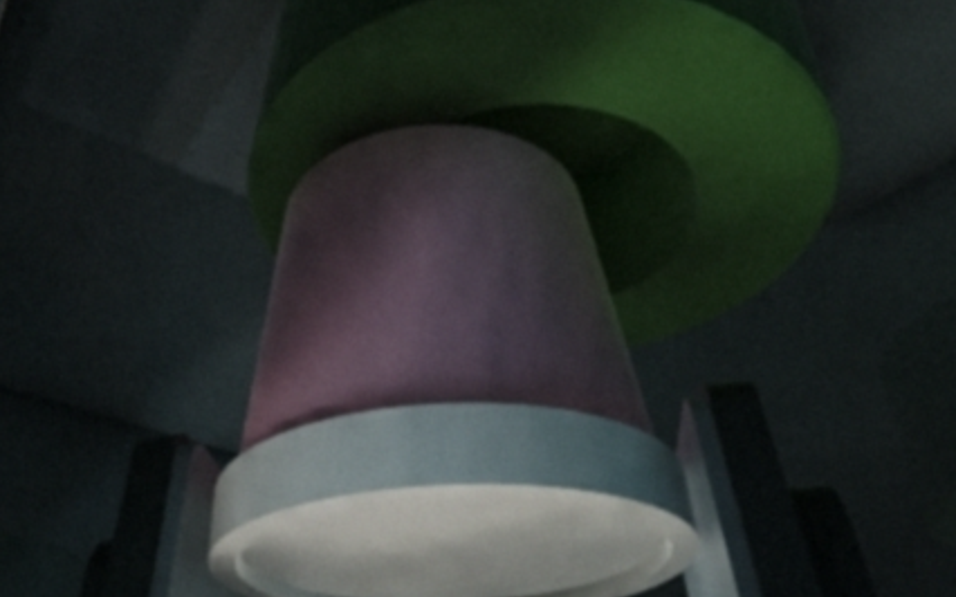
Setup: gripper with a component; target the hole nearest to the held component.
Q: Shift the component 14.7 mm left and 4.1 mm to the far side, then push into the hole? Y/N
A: No. That move goes the wrong way. Swing the component's tail end 5° left, pivoting on its leading end. Shift the component 14.7 mm right and 4.1 mm to the far side. Then guide it straight in.
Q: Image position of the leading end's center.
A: (432, 227)
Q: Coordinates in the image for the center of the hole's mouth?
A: (529, 222)
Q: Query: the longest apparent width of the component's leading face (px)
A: 297 px
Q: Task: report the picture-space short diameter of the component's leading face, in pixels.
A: 180 px
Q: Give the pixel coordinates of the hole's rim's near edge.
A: (539, 103)
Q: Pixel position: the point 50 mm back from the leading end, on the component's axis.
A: (451, 569)
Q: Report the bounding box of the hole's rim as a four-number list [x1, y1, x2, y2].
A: [367, 104, 699, 309]
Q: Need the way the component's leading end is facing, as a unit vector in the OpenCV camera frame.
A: [-0.02, -0.82, 0.57]
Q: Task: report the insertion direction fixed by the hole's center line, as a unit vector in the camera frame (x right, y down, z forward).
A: [0.07, -0.81, 0.58]
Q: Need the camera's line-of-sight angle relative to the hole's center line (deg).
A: 52°
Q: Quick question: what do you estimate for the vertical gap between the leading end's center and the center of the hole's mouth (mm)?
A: 4.2 mm
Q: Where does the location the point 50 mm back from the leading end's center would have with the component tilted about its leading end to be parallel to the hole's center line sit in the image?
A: (415, 566)
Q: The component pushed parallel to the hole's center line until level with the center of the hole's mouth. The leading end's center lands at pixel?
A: (433, 205)
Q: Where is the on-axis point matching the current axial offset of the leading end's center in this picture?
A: (530, 244)
